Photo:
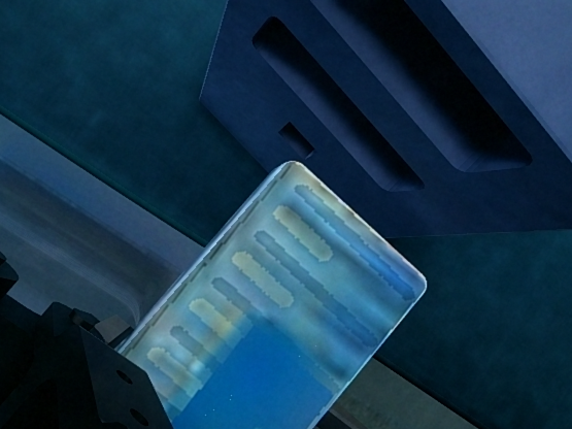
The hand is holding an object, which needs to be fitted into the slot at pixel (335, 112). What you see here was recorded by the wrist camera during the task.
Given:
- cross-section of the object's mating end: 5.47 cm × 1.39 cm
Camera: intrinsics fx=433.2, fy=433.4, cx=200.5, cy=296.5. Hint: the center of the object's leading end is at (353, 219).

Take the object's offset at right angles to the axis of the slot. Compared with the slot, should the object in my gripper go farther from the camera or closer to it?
It should go closer to the camera.
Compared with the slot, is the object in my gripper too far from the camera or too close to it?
It's too far from the camera.
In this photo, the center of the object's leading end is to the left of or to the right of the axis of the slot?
Right
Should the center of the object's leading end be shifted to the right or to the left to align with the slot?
Left
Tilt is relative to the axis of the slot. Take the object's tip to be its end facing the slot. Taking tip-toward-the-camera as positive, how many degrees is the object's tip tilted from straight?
-3 degrees
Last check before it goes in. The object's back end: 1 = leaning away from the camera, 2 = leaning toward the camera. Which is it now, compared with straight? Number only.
2
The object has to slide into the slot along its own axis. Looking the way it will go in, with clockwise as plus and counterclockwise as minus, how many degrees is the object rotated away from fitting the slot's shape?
-6°
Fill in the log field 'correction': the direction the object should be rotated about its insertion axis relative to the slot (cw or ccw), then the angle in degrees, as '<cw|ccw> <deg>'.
cw 6
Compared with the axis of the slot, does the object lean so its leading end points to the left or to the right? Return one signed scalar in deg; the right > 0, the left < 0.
-3
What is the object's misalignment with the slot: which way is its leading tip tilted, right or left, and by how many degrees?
Left, 3 degrees
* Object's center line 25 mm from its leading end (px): (297, 284)
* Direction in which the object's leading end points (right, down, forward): [0.65, -0.76, 0.04]
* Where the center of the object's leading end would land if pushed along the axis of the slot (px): (386, 183)
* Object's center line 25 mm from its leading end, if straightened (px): (293, 281)
